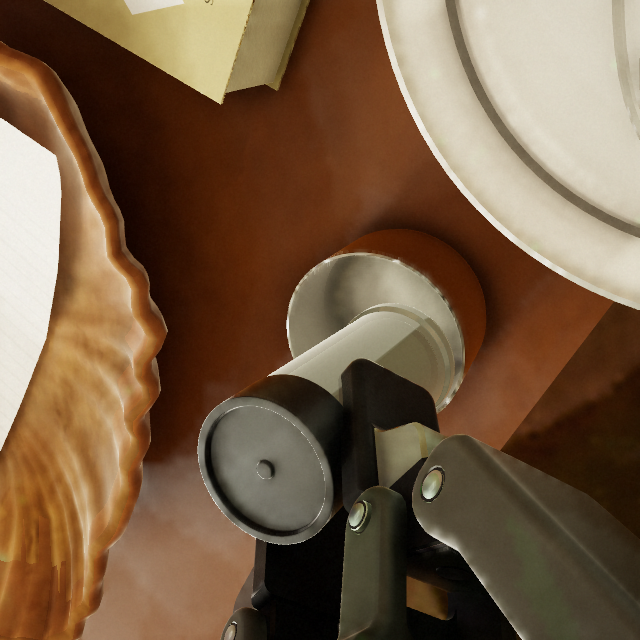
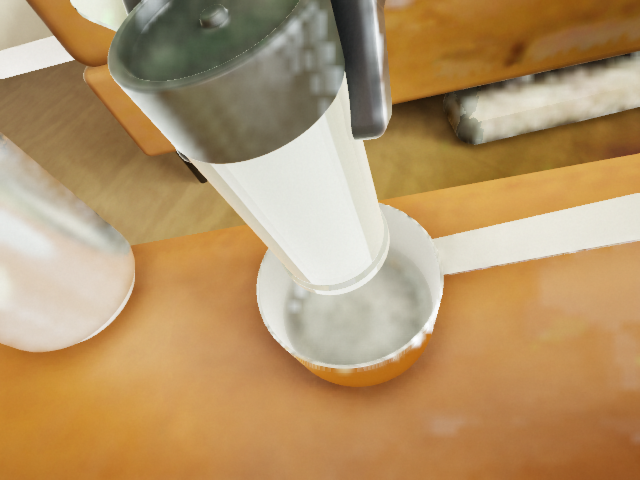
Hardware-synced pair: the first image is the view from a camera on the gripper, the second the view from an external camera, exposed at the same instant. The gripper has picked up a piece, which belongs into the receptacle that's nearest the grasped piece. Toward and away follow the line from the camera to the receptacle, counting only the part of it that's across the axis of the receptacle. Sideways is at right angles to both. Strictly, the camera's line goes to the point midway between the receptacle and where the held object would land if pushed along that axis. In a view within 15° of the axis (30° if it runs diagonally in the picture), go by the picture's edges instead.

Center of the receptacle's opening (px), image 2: (345, 272)
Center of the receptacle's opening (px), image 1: (370, 344)
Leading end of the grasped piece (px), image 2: (334, 243)

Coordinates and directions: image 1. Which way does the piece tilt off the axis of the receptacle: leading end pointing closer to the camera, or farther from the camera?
Farther

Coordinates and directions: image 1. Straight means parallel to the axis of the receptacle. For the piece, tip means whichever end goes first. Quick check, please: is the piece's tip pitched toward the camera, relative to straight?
No
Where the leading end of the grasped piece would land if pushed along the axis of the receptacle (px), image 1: (400, 356)
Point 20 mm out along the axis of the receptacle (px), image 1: (342, 375)
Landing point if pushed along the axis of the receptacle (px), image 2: (335, 247)
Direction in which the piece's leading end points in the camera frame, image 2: [0.27, 0.46, 0.84]
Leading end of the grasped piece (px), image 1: (397, 360)
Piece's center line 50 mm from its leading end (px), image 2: (267, 118)
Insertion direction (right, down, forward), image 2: [0.20, 0.54, 0.81]

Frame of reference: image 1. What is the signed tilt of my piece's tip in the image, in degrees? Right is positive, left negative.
5.4°
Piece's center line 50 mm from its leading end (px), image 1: (311, 432)

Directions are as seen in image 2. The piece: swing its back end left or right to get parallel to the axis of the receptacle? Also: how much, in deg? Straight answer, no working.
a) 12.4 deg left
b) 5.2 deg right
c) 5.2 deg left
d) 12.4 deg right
b
